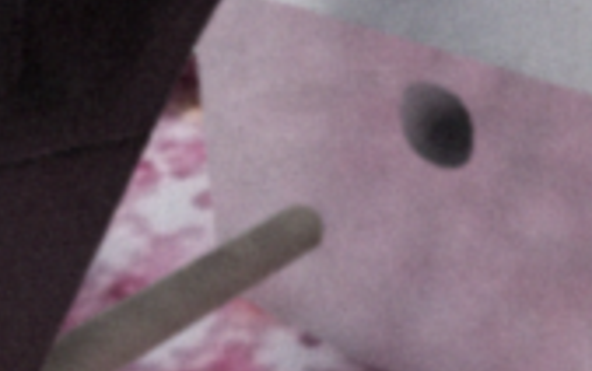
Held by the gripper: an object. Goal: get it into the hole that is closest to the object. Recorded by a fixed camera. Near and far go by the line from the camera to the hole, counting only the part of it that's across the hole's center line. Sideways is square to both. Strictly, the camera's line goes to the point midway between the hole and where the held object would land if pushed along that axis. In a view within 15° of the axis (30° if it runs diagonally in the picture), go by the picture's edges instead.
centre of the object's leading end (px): [309, 222]
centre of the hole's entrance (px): [436, 125]
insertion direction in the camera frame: [0.74, -0.39, 0.55]
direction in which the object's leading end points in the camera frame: [0.74, -0.39, 0.55]
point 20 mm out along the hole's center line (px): [298, 206]
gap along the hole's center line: 19.0 mm
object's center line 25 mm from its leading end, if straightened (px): [110, 342]
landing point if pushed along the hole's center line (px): [438, 145]
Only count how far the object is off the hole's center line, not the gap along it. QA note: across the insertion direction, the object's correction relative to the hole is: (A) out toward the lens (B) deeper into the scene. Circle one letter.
A
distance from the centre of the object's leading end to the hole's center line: 2.2 mm
